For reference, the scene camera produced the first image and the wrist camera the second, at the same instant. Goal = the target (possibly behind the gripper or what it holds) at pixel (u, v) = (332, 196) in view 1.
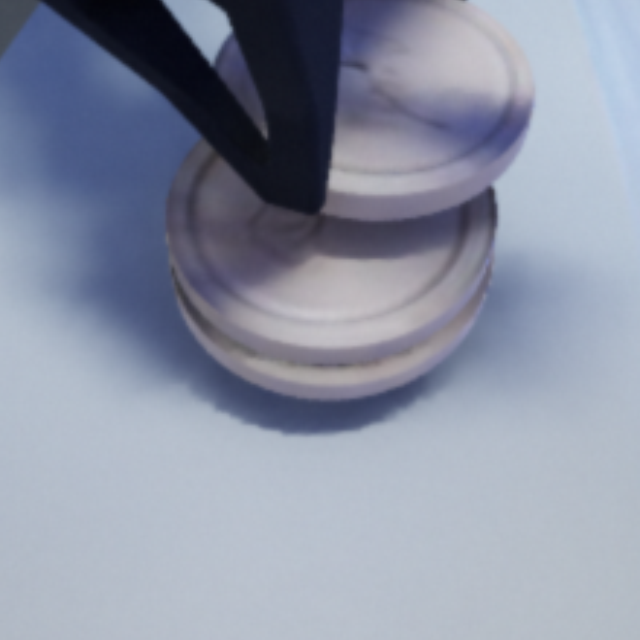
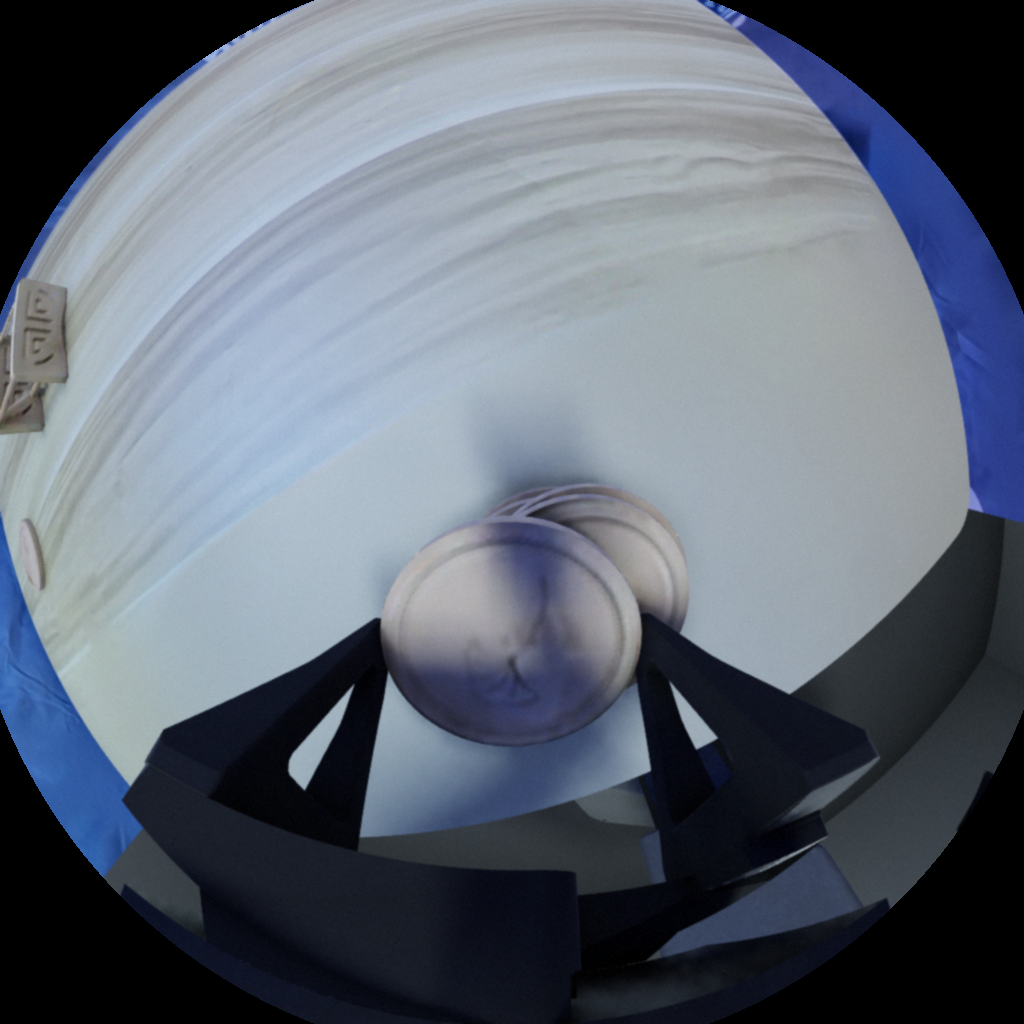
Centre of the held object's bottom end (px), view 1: [372, 95]
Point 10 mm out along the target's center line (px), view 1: [333, 167]
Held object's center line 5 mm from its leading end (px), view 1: [373, 79]
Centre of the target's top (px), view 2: [584, 613]
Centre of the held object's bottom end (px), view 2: [510, 639]
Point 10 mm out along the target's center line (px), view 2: [589, 626]
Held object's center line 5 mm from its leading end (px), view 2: [510, 647]
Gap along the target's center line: 11 mm
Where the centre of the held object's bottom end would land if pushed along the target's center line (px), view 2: [510, 624]
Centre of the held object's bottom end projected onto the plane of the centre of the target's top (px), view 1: [370, 126]

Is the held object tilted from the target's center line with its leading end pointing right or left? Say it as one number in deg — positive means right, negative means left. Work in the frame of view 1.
0

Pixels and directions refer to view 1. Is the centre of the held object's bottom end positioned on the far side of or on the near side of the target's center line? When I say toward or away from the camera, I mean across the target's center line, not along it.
Far side

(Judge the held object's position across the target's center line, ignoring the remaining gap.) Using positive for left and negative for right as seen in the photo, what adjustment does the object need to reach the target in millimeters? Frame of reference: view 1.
+8 mm

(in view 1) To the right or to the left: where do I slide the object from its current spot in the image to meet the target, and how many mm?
To the left, 8 mm
